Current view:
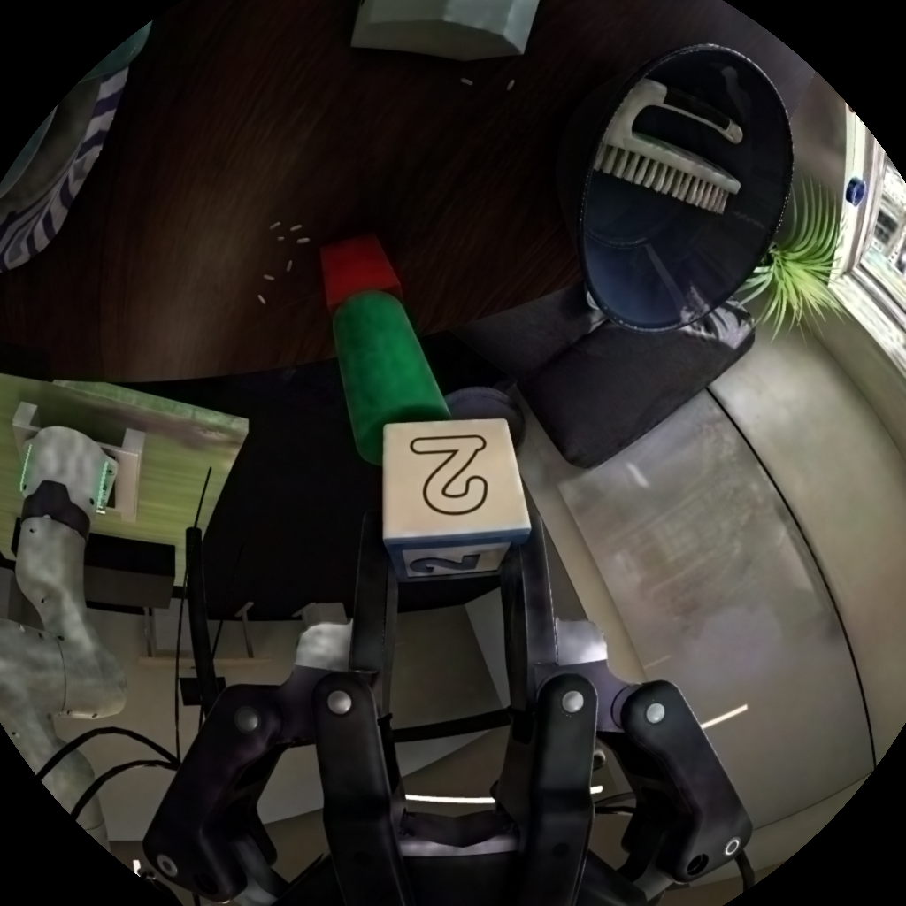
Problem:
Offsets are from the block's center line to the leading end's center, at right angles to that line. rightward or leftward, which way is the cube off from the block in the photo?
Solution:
rightward
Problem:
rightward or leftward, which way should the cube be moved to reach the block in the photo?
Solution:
leftward
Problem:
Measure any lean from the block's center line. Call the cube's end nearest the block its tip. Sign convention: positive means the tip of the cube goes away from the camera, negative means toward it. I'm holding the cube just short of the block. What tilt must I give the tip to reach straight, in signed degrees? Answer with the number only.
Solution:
-4
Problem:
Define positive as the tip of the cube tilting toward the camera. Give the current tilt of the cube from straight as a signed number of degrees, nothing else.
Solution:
-4
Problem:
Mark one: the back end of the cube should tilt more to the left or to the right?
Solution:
right
